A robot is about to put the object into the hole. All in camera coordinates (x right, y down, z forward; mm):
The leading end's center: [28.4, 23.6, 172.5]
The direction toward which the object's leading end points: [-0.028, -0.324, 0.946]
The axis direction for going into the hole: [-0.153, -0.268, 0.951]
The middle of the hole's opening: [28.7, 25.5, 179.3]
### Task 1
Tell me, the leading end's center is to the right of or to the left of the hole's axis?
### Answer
Left
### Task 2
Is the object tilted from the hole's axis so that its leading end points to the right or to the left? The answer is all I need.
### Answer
Right
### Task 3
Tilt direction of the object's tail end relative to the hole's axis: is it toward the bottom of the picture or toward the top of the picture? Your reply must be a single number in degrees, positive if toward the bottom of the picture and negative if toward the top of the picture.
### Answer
3.2
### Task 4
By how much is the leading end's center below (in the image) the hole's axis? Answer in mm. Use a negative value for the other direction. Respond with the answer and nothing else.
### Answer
-3.6
